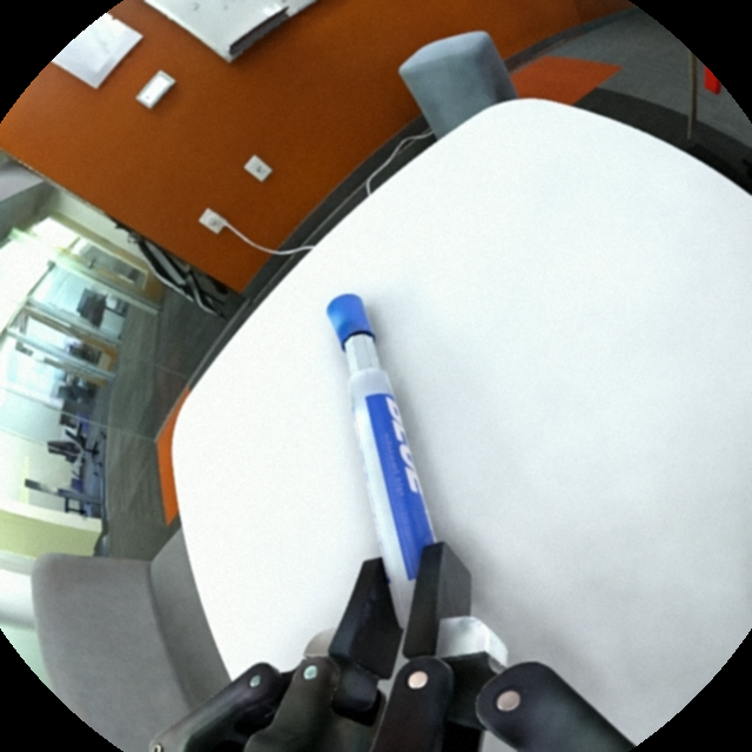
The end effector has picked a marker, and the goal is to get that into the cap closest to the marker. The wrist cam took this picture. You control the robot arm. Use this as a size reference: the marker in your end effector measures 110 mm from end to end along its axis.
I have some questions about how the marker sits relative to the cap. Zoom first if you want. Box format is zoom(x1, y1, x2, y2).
zoom(300, 300, 430, 430)
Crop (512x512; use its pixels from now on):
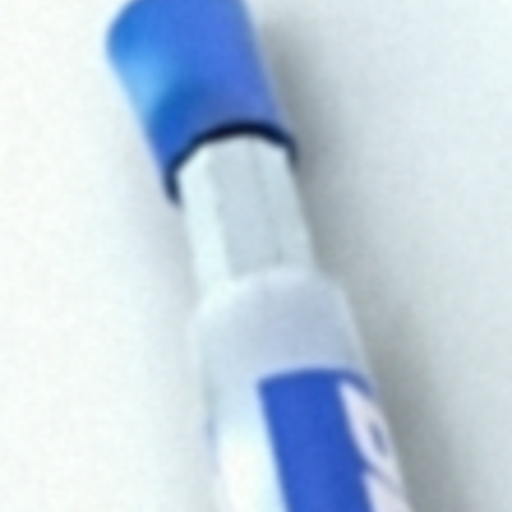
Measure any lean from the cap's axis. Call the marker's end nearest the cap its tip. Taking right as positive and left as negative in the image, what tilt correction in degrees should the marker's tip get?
-6°
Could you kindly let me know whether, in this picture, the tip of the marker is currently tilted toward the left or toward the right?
The tip is tilted toward the right.
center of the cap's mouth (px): [230, 169]
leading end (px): [233, 175]
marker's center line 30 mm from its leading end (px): [289, 408]
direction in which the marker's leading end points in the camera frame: [-0.21, -0.81, 0.54]
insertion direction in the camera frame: [-0.31, -0.79, 0.53]
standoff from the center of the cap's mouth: 2.1 mm
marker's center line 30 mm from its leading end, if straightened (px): [320, 400]
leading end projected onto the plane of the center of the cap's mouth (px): [227, 161]
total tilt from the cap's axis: 6 degrees
